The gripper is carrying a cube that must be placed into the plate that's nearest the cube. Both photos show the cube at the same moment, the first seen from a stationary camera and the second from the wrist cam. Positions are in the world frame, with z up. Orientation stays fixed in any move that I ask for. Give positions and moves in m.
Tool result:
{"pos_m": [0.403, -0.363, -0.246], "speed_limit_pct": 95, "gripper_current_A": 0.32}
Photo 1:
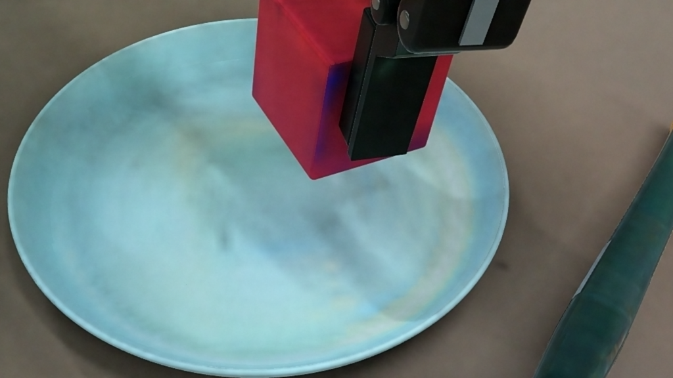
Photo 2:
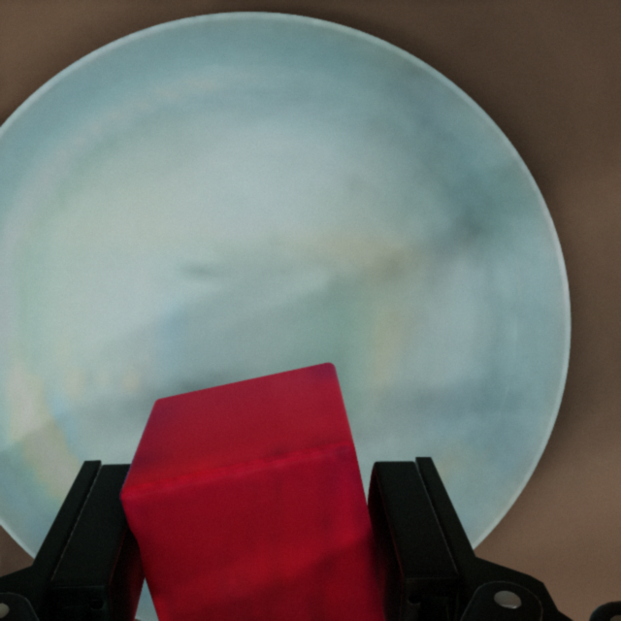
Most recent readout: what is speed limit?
95%
